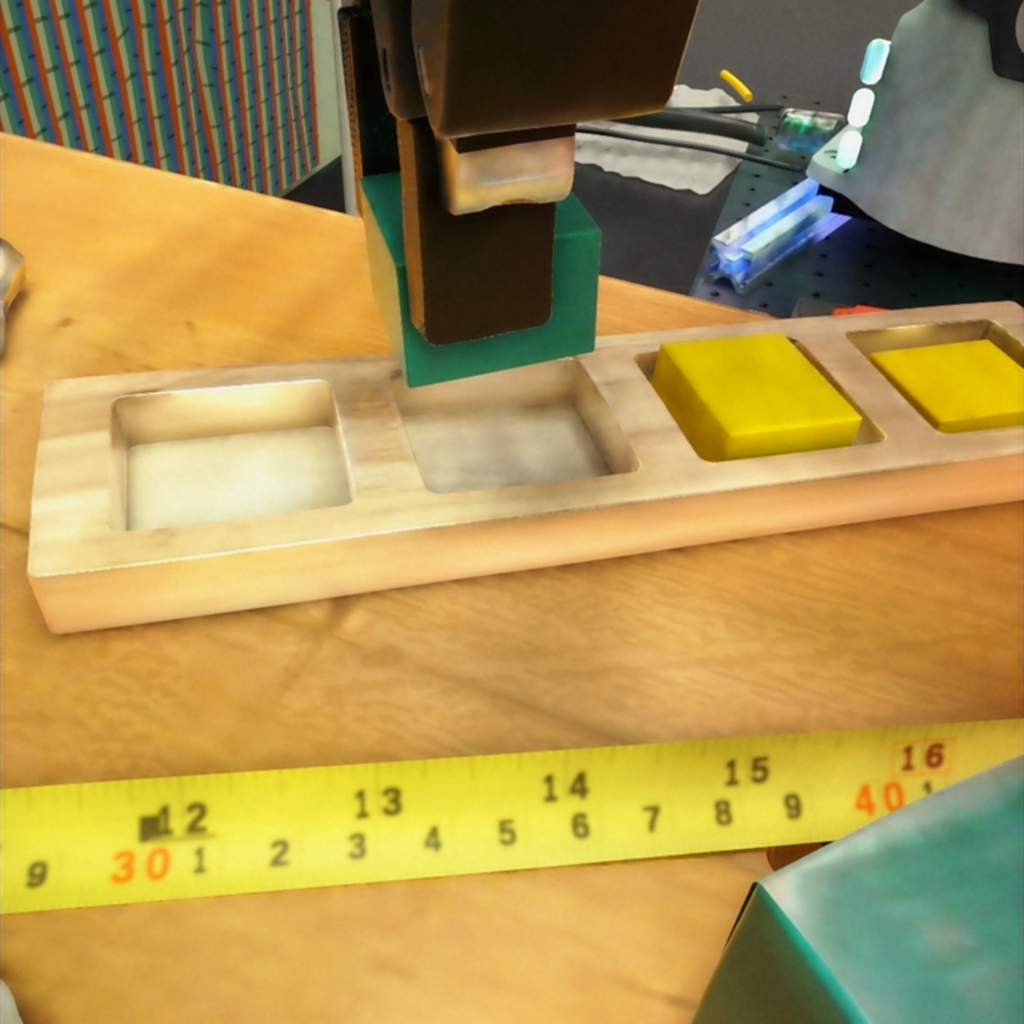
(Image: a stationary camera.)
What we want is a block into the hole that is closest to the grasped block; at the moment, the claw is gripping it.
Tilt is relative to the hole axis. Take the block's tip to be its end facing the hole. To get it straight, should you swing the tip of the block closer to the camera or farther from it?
closer

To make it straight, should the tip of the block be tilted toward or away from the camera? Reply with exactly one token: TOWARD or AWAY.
TOWARD

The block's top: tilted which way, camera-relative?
Toward the camera.

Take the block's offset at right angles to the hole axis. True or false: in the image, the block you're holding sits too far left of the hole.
True

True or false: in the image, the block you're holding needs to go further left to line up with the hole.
False

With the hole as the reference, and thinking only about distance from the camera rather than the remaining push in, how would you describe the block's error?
Further from the camera than the target

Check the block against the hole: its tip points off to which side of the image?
Right
